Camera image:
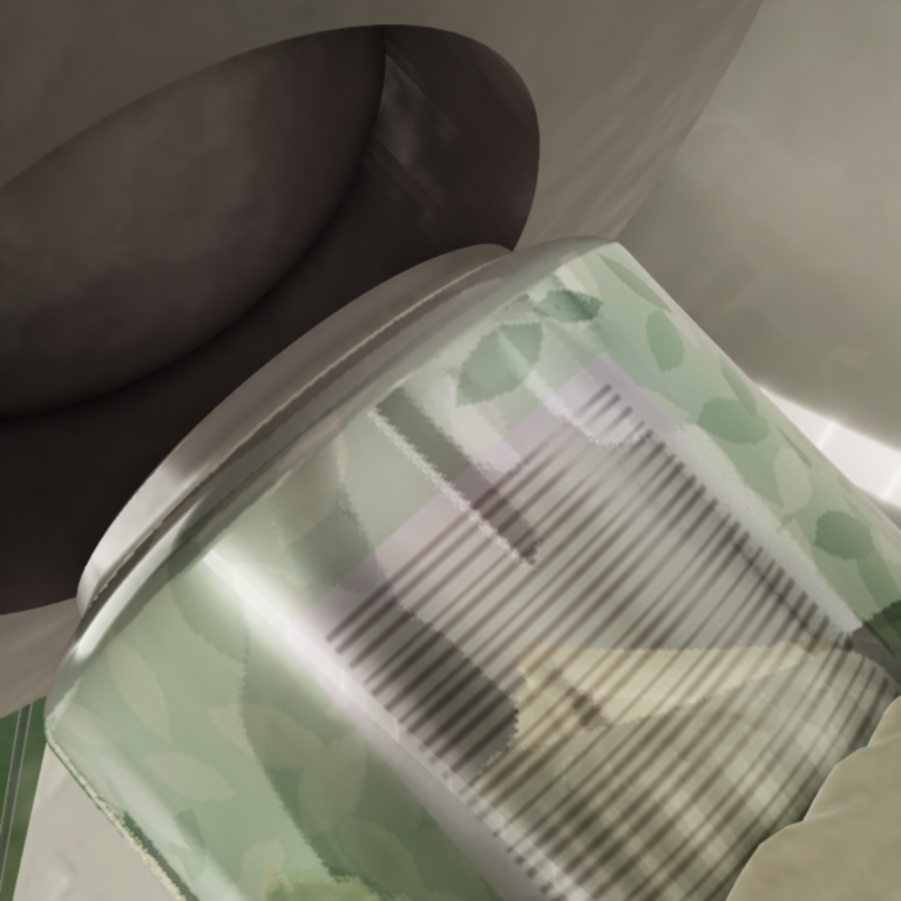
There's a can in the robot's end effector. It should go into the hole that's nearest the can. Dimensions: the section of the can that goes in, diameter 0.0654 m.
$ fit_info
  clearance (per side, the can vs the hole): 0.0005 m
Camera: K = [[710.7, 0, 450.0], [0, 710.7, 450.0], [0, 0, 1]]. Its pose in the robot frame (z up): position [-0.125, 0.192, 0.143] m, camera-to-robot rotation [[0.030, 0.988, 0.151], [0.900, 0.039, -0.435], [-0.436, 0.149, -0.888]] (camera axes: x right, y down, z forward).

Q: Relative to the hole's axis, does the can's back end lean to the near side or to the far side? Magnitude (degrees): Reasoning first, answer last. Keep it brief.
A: If it were straight, the can would be seen about 72° from end-on
It's seen about 77° from end-on
Its back end leans 77 - 72 = 5° to the far side, so its leading end points to the near side
Answer: 5 deg to the far side
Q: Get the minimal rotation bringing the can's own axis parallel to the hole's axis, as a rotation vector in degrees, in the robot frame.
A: [4, -4, 0]
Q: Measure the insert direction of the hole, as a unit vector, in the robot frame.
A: [-0.73, -0.68, 0.00]
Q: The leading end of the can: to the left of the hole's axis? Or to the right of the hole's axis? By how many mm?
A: 0.7 mm right
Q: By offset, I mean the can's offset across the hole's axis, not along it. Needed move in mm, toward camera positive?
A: 6.7 mm
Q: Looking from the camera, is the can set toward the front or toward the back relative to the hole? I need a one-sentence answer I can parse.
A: It is set toward the back.
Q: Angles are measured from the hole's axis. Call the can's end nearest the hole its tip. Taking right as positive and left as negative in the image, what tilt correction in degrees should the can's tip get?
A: 3°
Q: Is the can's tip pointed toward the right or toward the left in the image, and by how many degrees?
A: Toward the left, 3°
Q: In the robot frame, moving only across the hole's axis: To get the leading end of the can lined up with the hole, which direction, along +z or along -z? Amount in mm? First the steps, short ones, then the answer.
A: Move right ≈ -0.7 mm, along [-0.57, 0.61, -0.55]
Move to the far side ≈ -6.7 mm, along [0.37, -0.41, -0.83]
z: -0.7 × -0.55 + -6.7 × -0.83 = 5.9 mm
Answer: 5.9 mm +z
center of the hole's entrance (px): (262,381)
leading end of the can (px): (316,435)
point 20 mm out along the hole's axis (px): (399,552)
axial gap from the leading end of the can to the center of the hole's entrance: 5.0 mm
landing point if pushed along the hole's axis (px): (286,398)
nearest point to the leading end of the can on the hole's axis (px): (295,421)
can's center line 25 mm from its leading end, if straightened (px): (478,637)
